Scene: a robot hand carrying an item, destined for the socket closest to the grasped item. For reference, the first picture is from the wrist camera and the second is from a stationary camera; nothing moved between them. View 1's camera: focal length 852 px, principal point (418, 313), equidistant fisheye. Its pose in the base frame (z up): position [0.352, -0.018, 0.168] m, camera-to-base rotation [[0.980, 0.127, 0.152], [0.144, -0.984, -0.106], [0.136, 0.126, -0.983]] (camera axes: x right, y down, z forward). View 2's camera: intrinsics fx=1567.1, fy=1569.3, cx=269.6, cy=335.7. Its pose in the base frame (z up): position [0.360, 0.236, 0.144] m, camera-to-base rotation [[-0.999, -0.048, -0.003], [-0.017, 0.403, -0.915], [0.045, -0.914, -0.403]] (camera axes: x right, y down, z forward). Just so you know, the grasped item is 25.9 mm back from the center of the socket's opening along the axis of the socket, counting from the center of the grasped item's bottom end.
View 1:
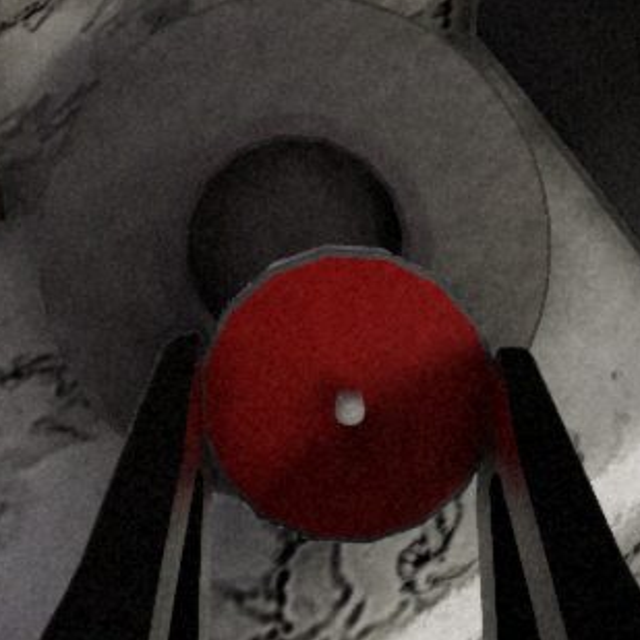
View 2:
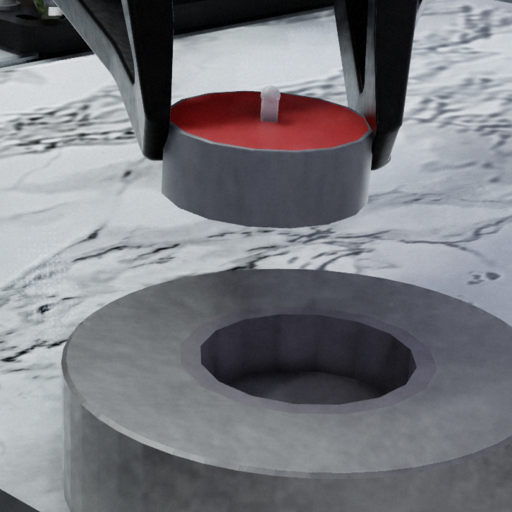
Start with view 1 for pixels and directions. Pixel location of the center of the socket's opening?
(293, 251)
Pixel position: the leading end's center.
(345, 380)
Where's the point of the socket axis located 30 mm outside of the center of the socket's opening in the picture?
(291, 263)
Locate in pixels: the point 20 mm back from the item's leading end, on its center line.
(350, 413)
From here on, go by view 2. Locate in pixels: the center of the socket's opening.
(307, 356)
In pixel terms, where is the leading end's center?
(263, 192)
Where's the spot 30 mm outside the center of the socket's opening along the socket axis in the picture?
(317, 201)
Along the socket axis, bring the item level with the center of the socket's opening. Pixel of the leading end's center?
(258, 320)
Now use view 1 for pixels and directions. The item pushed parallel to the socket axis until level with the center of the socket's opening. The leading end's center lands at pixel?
(337, 349)
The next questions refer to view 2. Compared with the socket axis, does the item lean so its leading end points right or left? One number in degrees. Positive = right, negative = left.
-1.2
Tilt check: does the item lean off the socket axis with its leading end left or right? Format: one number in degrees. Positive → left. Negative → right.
1.2
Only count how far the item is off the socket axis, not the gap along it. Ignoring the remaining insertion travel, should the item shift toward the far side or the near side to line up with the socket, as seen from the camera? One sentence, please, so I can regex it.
It should shift toward the near side.
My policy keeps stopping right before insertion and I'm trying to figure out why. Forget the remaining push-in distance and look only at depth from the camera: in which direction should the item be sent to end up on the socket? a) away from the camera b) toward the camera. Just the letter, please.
b
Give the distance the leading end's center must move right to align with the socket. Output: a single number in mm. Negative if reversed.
9.7
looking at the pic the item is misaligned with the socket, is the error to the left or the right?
to the left
